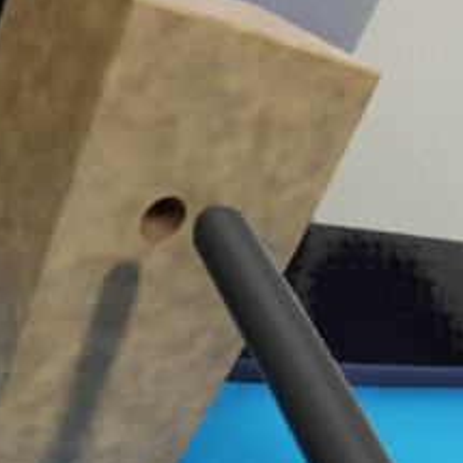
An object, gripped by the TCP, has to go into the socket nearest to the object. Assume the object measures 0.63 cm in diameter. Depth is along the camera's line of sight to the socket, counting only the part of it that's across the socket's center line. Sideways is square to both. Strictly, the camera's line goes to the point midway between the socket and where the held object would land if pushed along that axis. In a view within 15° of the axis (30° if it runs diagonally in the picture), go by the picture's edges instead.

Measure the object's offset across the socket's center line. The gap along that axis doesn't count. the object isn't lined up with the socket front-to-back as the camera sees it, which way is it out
forward, toward the camera
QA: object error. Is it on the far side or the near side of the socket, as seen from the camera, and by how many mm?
Near side, 10 mm
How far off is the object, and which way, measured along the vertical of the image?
4 mm toward the top
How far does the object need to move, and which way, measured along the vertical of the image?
4 mm toward the bottom
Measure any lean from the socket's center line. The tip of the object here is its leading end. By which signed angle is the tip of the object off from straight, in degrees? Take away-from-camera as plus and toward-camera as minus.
+3°
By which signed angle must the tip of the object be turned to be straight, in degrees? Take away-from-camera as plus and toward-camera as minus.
-3°
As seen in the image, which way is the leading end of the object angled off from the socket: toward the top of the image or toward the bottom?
top
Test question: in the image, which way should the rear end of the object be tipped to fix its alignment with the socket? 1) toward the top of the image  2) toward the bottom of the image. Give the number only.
1
